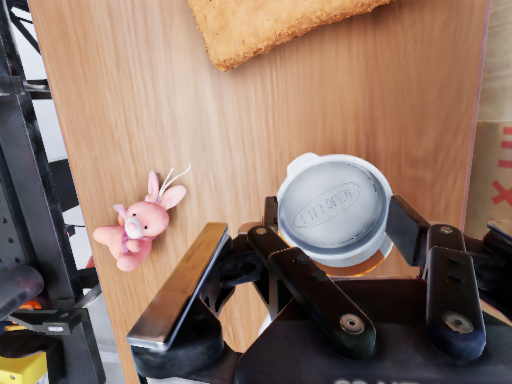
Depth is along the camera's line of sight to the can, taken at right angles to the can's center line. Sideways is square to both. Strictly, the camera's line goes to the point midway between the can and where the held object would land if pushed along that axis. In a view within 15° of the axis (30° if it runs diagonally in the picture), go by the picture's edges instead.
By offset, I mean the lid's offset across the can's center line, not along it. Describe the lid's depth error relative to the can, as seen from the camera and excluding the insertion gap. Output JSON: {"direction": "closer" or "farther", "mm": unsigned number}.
{"direction": "closer", "mm": 25.1}

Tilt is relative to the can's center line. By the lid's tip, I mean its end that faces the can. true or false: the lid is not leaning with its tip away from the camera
true

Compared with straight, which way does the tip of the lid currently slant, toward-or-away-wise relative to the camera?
Toward the camera

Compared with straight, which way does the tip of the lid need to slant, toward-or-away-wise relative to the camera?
Away from the camera
